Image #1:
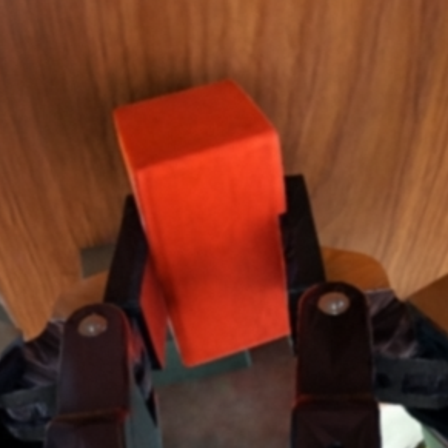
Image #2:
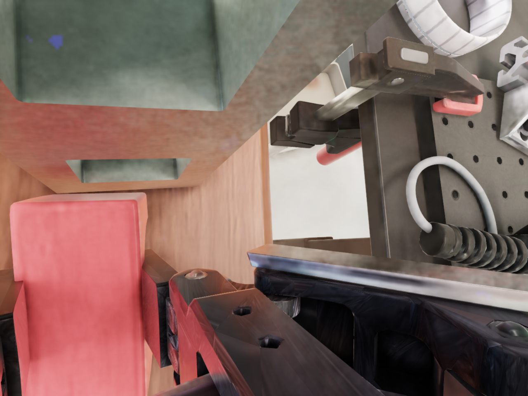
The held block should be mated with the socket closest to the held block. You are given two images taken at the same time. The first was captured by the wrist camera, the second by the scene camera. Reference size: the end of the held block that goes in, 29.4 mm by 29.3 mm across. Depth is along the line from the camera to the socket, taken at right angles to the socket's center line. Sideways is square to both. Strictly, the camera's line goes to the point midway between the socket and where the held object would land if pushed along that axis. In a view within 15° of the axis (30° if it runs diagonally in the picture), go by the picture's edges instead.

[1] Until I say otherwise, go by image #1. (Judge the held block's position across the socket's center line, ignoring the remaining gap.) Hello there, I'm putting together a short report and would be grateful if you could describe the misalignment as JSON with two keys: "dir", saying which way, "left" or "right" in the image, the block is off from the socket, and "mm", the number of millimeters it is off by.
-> {"dir": "right", "mm": 11.9}

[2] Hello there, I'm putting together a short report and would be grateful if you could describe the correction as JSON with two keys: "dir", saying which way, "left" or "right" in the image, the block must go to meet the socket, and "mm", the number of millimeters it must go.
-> {"dir": "left", "mm": 11.9}

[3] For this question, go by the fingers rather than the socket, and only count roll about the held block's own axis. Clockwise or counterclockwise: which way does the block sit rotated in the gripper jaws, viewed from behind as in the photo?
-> Counterclockwise

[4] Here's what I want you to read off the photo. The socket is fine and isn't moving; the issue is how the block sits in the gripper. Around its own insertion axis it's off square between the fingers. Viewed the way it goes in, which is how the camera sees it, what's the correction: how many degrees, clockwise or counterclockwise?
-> 17.3 degrees clockwise

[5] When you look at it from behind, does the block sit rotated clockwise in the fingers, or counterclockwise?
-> counterclockwise

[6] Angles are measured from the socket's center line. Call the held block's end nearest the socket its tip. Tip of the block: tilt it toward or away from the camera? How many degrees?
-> Away, 12.5°

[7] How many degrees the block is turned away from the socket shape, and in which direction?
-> 7.9° counterclockwise

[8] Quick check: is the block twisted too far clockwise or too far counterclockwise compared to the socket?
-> counterclockwise
